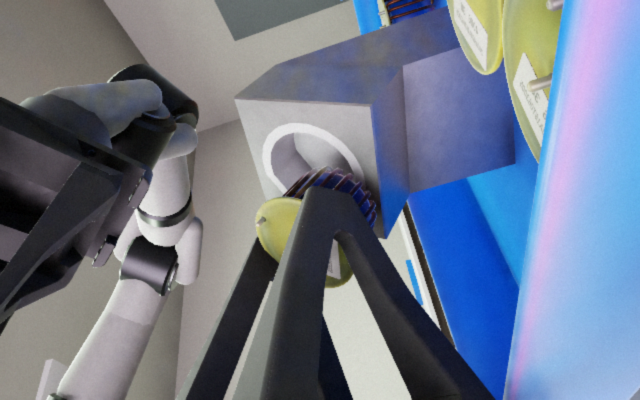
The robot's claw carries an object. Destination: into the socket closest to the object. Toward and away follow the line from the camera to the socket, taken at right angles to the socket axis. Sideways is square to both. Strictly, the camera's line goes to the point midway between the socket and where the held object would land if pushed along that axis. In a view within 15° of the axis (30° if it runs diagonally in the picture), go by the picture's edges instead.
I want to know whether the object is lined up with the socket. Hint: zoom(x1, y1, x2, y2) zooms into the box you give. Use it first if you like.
zoom(210, 70, 490, 350)
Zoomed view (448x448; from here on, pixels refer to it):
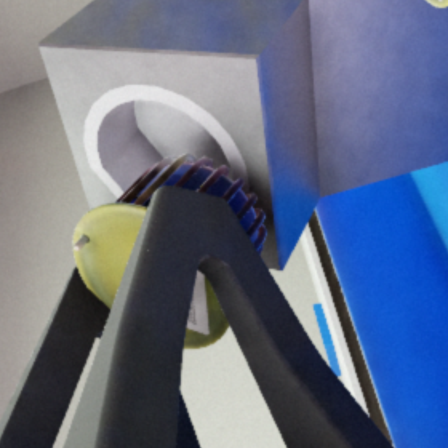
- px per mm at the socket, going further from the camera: 3.1
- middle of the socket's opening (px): (162, 167)
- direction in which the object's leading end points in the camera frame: [0.48, -0.56, 0.68]

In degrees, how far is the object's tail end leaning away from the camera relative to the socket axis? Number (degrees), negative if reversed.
-1
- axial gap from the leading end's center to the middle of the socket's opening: 2.1 mm
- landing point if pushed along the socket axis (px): (212, 200)
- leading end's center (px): (208, 206)

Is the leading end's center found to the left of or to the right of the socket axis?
right
